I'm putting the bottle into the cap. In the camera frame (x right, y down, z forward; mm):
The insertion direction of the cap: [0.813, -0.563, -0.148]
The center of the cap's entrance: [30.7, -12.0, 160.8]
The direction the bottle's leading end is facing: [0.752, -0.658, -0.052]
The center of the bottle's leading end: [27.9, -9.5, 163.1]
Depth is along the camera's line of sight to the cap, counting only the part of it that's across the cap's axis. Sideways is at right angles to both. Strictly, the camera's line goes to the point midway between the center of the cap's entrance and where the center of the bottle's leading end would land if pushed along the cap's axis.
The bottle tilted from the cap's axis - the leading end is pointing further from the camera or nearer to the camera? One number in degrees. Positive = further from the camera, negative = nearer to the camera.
5
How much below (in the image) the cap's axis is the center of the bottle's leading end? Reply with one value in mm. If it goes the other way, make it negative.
0.4
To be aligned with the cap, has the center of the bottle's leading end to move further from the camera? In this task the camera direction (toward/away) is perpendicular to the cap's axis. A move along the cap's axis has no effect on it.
no
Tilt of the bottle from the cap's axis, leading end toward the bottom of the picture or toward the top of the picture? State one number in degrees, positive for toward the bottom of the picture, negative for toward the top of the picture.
-7
